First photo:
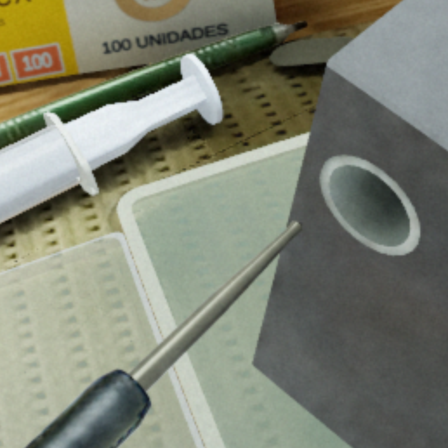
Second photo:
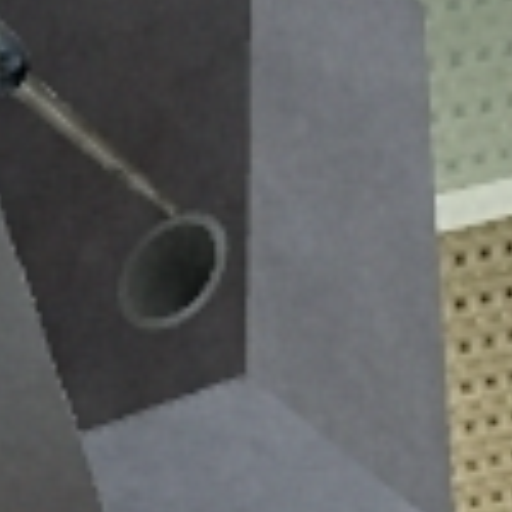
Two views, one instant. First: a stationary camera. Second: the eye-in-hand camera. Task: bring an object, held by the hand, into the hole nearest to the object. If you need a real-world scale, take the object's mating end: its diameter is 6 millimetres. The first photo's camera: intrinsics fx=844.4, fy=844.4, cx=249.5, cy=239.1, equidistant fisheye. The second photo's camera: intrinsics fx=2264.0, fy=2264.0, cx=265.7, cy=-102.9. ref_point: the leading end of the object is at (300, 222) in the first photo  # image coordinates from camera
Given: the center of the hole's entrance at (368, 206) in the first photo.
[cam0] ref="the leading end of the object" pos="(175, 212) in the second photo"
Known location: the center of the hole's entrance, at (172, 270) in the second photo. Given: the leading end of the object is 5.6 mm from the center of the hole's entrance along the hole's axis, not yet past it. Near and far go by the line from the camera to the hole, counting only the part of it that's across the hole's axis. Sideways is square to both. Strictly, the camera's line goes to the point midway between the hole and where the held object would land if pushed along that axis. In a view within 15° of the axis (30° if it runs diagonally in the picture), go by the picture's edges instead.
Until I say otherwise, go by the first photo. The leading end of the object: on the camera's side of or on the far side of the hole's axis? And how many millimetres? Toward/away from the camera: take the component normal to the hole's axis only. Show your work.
The first photo: leading end at (300, 222), hole at (368, 206)
The second photo: leading end at (175, 212), hole at (172, 270)
Let g be the gap along the axis, d the offset away from the first photo's camera, and s the offset downward in the first photo
s ≈ -3.7 mm
In the first photo it looks 6.1 mm out along the axis: 0.83 g + 0.56 d + 0.01 s = 6.1
In the second photo it looks -4.4 mm across the axis (down is positive): -0.84 d + 0.54 s = -4.4
Solving: g = 5.5 mm, d = 2.9 mm
Answer: 2.9 mm to the far side
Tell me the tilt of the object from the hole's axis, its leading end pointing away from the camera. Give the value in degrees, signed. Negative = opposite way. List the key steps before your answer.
If it were straight, the object would be seen about 60° from end-on
It's seen about 60° from end-on
Its back end leans 60 - 60 = 0°
Answer: 0
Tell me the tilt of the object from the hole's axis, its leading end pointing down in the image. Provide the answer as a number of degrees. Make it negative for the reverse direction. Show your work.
Leading end at (300, 222)
30 mm back along its center line: (92, 425)
If it were straight, that would be at (90, 422)
The difference has a component of 3.5 px down in the image
At about 11.09 px/mm, that's 3.5 / 11.09 = 0.3 mm
Its back end leans asin(0.3 / 30) = 1° that way, so its leading end points up in the image
Answer: -1
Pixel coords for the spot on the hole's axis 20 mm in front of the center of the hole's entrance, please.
(242, 333)
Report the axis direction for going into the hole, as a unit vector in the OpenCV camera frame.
[0.65, -0.61, 0.45]
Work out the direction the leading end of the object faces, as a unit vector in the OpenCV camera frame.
[0.65, -0.62, 0.44]
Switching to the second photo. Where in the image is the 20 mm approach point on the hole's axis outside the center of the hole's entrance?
(43, 166)
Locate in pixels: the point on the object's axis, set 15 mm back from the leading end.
(78, 130)
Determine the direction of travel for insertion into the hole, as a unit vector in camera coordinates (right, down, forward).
[0.56, 0.57, 0.60]
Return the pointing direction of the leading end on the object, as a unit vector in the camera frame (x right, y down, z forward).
[0.56, 0.58, 0.59]
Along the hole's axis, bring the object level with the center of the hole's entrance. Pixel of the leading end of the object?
(209, 241)
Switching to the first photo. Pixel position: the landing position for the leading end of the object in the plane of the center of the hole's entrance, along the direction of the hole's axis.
(333, 191)
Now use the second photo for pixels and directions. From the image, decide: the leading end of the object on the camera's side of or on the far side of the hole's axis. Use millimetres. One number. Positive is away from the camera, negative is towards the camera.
-1.6
